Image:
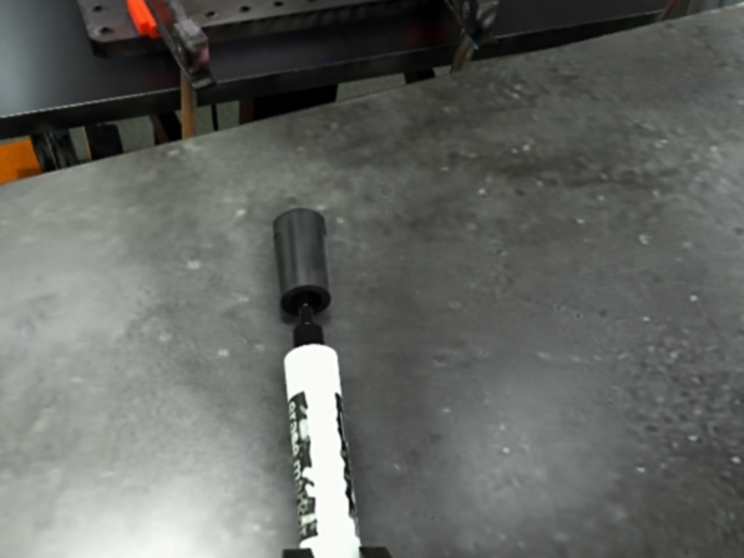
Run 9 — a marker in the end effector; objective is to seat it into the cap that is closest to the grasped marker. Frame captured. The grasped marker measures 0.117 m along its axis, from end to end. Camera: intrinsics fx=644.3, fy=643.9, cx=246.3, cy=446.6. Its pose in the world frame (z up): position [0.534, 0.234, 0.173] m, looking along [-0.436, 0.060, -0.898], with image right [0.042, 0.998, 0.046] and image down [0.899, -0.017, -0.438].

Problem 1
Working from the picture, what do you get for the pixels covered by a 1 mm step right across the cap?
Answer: 3.1
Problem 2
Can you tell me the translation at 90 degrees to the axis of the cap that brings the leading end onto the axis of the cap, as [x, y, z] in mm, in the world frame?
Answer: [0.0, 0.7, -1.5]
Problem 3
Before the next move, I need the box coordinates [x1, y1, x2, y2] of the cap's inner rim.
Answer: [289, 290, 322, 311]
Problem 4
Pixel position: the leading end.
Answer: [304, 304]
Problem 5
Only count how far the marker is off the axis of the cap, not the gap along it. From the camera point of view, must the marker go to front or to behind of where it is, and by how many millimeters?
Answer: To behind, 1.6 mm
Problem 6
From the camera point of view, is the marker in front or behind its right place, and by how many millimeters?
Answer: In front, 1.6 mm
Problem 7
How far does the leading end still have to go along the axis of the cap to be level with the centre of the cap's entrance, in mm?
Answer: 2.2 mm
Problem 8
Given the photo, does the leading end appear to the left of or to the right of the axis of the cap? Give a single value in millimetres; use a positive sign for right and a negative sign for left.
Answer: -0.4
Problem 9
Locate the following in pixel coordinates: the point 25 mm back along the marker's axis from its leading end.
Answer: [311, 371]
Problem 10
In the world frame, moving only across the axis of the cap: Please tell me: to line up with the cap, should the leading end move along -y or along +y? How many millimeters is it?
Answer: 0.7 mm +y
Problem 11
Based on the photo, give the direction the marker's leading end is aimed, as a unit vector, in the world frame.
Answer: [-1.00, 0.00, 0.00]
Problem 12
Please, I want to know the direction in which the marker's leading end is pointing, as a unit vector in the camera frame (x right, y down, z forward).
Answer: [-0.04, -0.90, 0.43]
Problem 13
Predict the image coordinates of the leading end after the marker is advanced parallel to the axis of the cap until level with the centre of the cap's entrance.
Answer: [304, 298]
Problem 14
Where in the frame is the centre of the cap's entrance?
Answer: [305, 301]
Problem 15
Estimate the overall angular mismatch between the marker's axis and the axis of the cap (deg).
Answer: 0
